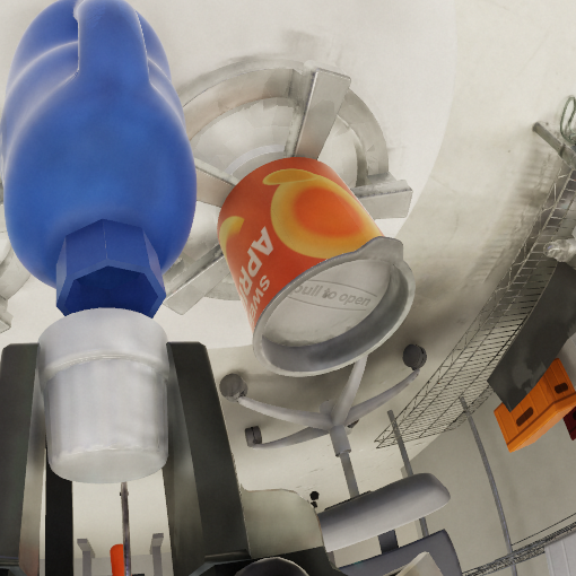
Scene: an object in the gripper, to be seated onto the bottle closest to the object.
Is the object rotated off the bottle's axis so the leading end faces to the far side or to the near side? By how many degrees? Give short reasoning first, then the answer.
Leading end at (102, 348)
20 mm back along its center line: (107, 448)
If it were straight, that would be at (109, 446)
The difference has a component of 2.0 px to the far side
At about 2.44 px/mm, that's 2.0 / 2.44 = 0.8 mm
Its tail end leans asin(0.8 / 20) = 2° that way, so its leading end points to the near side
So: Near side, 2°
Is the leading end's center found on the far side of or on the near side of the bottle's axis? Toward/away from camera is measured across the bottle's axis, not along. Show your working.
Leading end at (102, 348), bottle at (111, 301)
Gap along the axis ≈ 3.6 mm
Pushed straight on, it lands at (101, 333)
Its miss has a component of 30.5 px to the far side
Scale that way ≈ 3.54 px/mm
Offset = 30.5 / 3.54 = 8.6 mm
So: Far side
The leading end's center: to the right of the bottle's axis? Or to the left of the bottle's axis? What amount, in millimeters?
Left, 2.5 mm
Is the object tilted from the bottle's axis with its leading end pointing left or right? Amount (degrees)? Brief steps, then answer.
Leading end at (102, 348)
20 mm back along its center line: (107, 448)
If it were straight, that would be at (109, 446)
The difference has a component of 2.0 px left
At about 6.14 px/mm, that's 2.0 / 6.14 = 0.3 mm
Its tail end leans asin(0.3 / 20) = 1° that way, so its leading end points right
So: Right, 1°
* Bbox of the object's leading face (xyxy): [36, 305, 167, 381]
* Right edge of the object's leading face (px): (167, 343)
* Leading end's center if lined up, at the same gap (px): (113, 316)
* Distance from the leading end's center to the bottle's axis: 9.0 mm
